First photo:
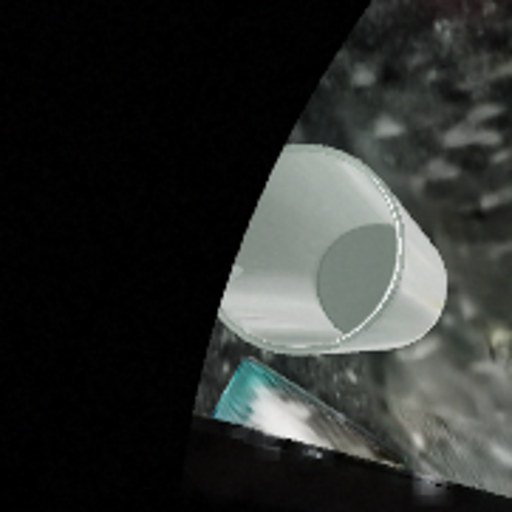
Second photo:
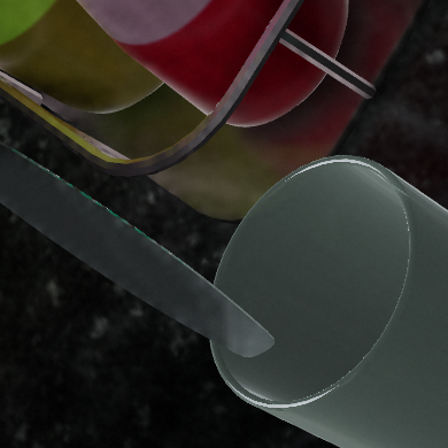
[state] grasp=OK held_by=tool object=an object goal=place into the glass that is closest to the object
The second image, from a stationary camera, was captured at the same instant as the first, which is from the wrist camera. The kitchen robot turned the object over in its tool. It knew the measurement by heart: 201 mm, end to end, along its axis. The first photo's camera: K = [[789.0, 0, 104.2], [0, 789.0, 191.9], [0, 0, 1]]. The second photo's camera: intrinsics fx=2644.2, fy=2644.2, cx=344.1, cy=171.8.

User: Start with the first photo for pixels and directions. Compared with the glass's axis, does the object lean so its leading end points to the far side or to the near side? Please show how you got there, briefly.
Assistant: Leading end at [231, 265]
10 mm back along its center line: [223, 266]
If it were straight, that would be at [220, 262]
The difference has a component of 3.7 px to the near side
At about 3.02 px/mm, that's 3.7 / 3.02 = 1.2 mm
Its tail end leans asin(1.2 / 10) = 7° that way, so its leading end points to the far side
Final answer: far side

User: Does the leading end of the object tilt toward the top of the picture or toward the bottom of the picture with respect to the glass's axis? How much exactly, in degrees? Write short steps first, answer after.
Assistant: Leading end at [231, 265]
10 mm back along its center line: [223, 266]
If it were straight, that would be at [220, 262]
The difference has a component of 3.3 px toward the bottom of the picture
At about 3.2 px/mm, that's 3.3 / 3.2 = 1.0 mm
Its tail end leans asin(1.0 / 10) = 6° that way, so its leading end points toward the top of the picture
Final answer: up, 6 degrees

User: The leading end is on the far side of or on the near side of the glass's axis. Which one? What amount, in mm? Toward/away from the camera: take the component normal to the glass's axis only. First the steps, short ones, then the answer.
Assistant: The first photo: leading end at [231, 265], glass at [293, 246]
The second photo: leading end at [264, 350], glass at [308, 279]
Let g be the gap along the axis, d the offset away from the first photo's camera, and s the offset downward in the first photo
s ≈ 11.4 mm
In the first photo it looks 16.2 mm out along the axis: 0.3 g + 0.95 d - 0.07 s = 16.2
In the second photo it looks 1.1 mm out along the axis: 0.73 g + 0.34 d - 0.59 s = 1.1
Solving: g = 2.8 mm, d = 17.0 mm
Final answer: far side, 17.0 mm

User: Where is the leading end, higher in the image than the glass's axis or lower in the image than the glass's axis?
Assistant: lower
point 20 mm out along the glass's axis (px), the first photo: [274, 239]
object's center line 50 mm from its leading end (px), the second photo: [149, 278]
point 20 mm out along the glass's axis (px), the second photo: [255, 250]
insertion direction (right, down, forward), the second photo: [0.63, 0.38, 0.68]
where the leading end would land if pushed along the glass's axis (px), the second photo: [271, 354]
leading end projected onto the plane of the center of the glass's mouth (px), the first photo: [234, 266]

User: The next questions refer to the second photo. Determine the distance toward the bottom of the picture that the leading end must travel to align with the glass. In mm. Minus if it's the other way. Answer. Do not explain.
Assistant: -20.4

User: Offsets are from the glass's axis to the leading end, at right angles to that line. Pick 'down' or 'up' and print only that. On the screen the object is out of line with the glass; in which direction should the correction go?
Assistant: up
